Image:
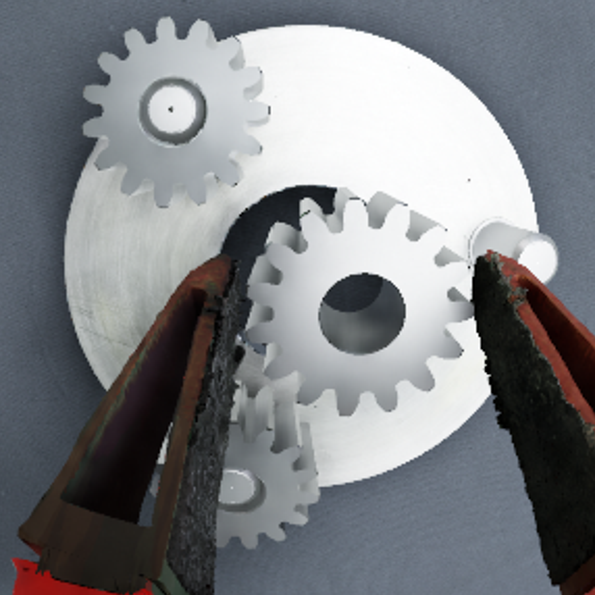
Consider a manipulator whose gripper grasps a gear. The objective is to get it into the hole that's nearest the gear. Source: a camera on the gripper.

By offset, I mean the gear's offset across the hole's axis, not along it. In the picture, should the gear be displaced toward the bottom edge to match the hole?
Yes
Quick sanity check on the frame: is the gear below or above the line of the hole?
Above
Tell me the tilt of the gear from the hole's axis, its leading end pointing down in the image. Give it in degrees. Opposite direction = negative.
-1
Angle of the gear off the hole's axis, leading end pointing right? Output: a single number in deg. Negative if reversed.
4
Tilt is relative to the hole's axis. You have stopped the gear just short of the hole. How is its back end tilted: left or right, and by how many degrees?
Left, 4°
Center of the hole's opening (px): [310, 279]
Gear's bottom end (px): [349, 280]
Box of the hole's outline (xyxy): [216, 186, 401, 364]
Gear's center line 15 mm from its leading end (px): [356, 299]
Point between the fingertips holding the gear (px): [359, 299]
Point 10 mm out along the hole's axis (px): [313, 288]
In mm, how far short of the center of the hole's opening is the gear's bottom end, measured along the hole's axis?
Unclear from nearly end-on: probably 15 to 30 mm. A side view would help.
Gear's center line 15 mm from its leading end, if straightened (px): [361, 297]
